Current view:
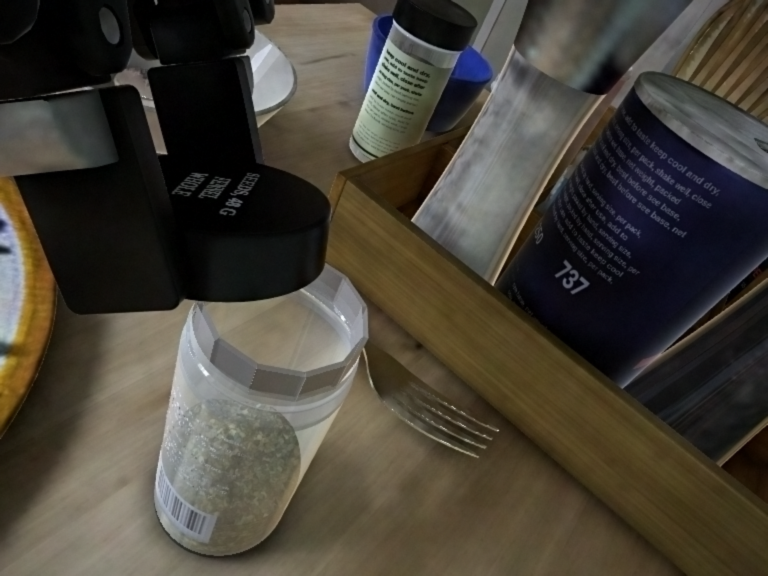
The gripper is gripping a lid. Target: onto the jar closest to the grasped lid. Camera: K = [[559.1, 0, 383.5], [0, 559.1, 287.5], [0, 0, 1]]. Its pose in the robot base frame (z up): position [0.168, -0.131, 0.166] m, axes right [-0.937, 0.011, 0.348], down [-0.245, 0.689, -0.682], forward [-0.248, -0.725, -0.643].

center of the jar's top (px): (288, 304)
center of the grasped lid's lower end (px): (217, 247)
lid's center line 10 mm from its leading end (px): (219, 204)
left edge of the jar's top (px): (201, 281)
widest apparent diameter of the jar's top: 174 px
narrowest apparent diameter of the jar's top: 123 px
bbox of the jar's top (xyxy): [198, 246, 368, 375]
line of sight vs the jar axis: 45°
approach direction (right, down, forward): [-0.35, 0.68, 0.64]
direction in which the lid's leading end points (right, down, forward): [-0.19, 0.87, 0.46]
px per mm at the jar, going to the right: 4.2
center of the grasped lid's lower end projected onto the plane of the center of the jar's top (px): (209, 282)
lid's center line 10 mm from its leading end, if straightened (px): (224, 212)
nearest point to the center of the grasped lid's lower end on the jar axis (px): (299, 272)
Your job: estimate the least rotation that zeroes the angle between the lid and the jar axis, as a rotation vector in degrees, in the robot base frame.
[-15, -9, 0]
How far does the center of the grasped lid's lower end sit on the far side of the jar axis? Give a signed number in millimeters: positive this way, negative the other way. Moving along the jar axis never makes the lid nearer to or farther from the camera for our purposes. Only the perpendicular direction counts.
0
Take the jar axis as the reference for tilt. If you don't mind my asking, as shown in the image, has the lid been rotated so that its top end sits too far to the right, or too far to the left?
Its top end sits 9° too far to the left.
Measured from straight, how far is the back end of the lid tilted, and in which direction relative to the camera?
15°, away from the camera
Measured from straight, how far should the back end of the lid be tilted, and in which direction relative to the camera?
15°, toward the camera
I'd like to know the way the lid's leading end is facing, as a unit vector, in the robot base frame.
[-0.15, 0.26, -0.95]
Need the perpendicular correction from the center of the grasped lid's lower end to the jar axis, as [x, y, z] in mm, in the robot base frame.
[-18.7, 1.1, 0.0]
